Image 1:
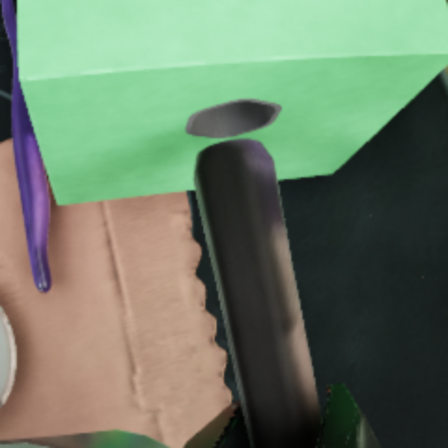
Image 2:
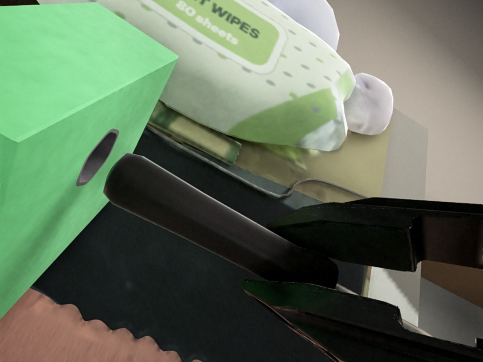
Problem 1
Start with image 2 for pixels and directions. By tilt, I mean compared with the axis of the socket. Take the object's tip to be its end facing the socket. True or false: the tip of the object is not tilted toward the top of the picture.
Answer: True

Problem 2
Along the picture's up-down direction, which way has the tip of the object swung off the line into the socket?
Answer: Downward

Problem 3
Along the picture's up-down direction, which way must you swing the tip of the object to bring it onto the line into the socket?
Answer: Upward

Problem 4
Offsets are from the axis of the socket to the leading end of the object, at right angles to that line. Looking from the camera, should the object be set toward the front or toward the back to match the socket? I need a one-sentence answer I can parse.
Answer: It should be set toward the back.

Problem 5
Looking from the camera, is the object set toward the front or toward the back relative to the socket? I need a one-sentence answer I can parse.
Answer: It is set toward the front.

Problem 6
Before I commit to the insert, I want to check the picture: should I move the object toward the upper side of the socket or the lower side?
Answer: Move it toward the upper side in the picture.

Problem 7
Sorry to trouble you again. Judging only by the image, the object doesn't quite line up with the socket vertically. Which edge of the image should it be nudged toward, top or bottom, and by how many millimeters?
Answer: Top, 2 mm

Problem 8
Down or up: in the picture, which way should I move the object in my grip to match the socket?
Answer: up
